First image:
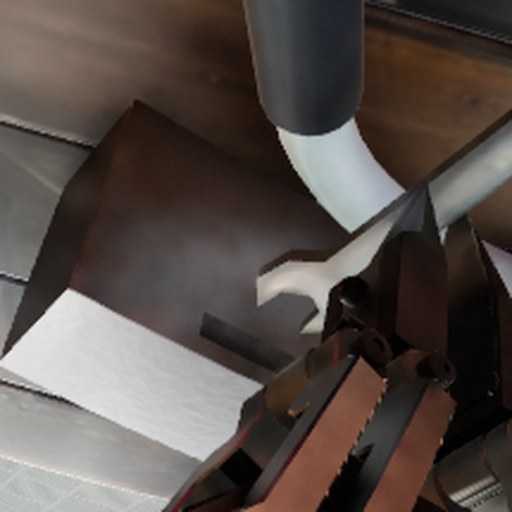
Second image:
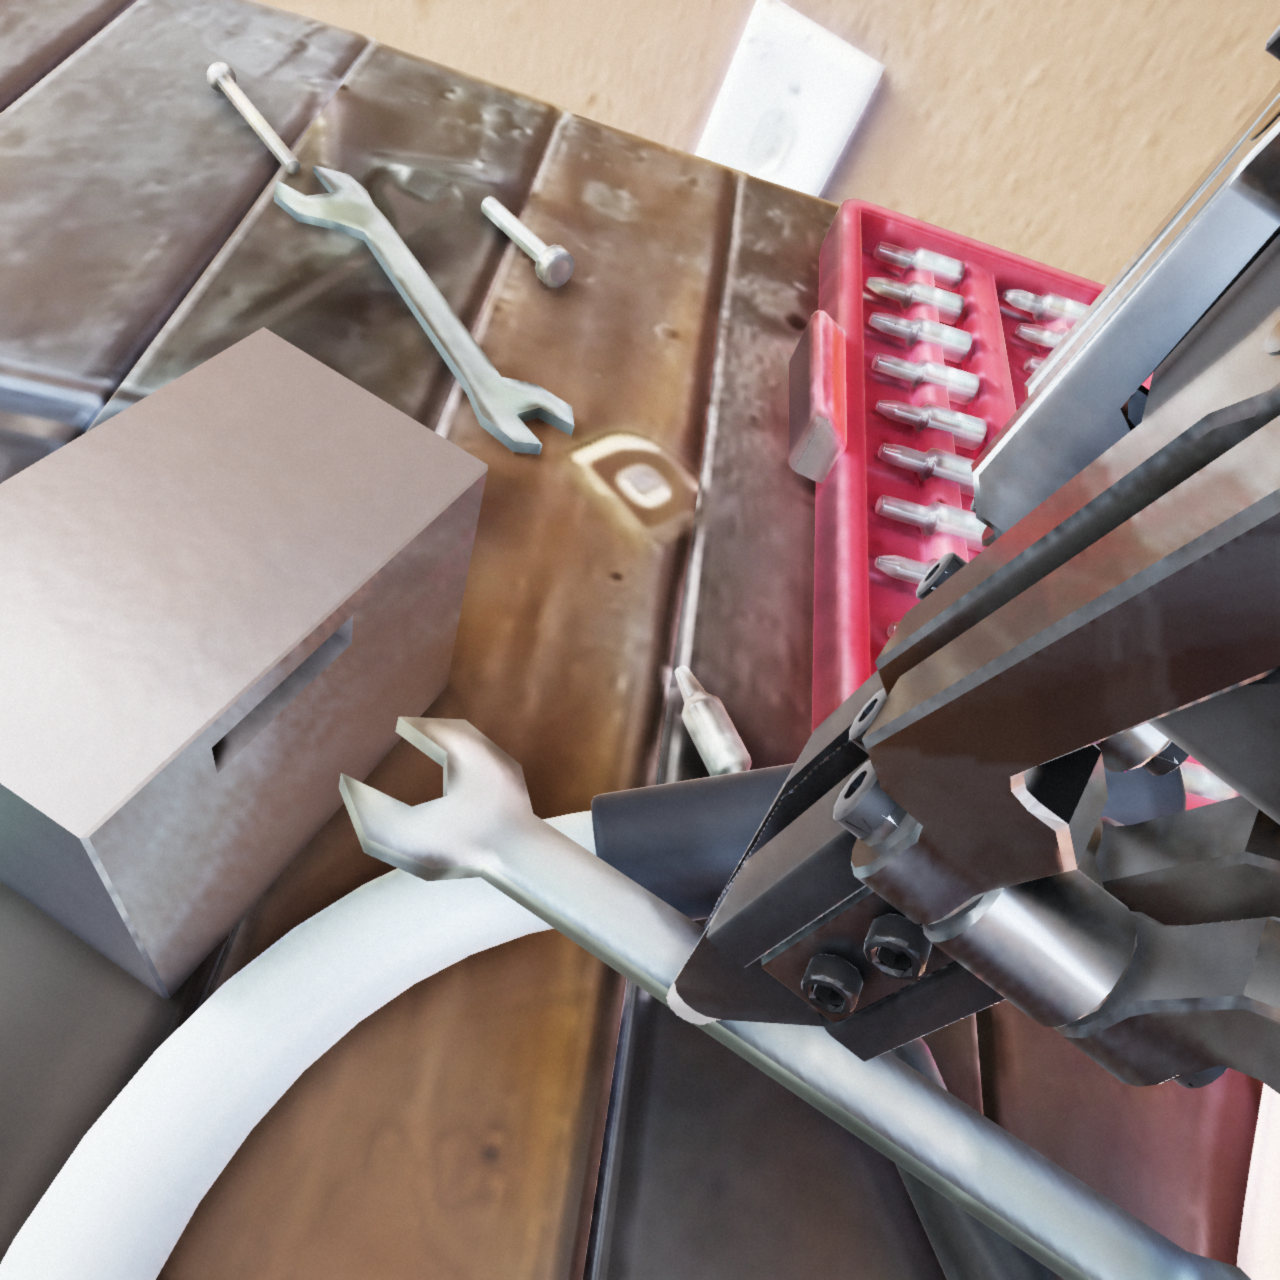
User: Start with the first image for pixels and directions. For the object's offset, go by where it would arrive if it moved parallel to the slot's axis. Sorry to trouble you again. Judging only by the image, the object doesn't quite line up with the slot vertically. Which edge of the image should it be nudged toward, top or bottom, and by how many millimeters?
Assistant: Bottom, 1.9 mm

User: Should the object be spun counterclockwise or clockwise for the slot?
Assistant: Counterclockwise

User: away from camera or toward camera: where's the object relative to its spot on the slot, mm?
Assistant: away from camera, 1.9 mm

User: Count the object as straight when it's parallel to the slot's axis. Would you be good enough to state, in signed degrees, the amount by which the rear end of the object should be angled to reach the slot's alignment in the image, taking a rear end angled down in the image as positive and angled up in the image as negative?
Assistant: -2°

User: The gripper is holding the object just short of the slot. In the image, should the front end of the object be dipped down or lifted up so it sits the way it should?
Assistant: down

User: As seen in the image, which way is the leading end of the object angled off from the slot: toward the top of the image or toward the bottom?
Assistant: top
